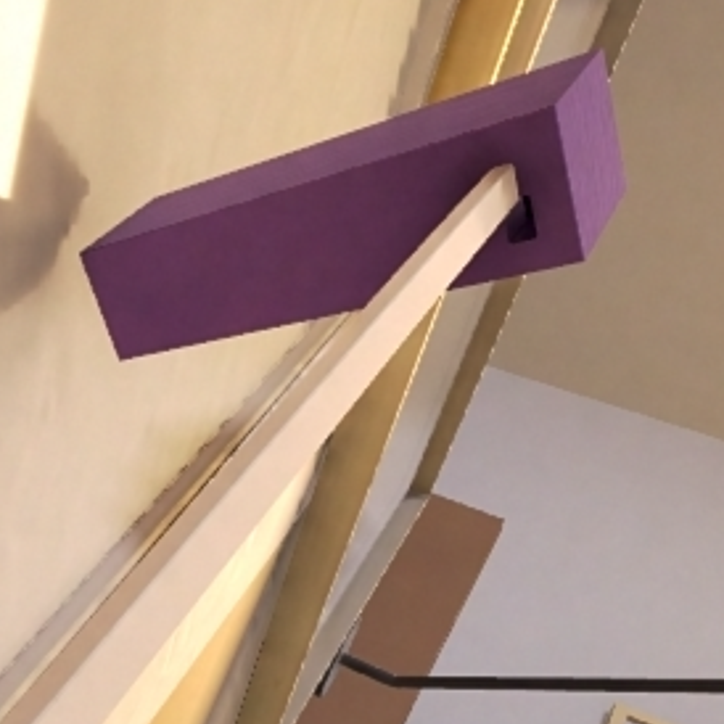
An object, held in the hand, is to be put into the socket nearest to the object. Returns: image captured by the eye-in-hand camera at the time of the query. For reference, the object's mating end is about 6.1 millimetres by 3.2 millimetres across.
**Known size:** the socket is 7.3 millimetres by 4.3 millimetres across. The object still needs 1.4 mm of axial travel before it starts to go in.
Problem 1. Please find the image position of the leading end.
[504, 184]
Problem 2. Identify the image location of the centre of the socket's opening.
[519, 220]
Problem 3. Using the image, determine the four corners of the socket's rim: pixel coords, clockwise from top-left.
[500, 201], [529, 194], [538, 238], [509, 244]
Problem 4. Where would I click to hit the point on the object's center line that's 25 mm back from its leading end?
[460, 239]
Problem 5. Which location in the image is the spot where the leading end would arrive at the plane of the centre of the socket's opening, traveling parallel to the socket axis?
[507, 181]
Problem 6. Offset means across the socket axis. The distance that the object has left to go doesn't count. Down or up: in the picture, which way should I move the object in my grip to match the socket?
down
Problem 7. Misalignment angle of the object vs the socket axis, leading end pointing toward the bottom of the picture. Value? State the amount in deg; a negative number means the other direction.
1
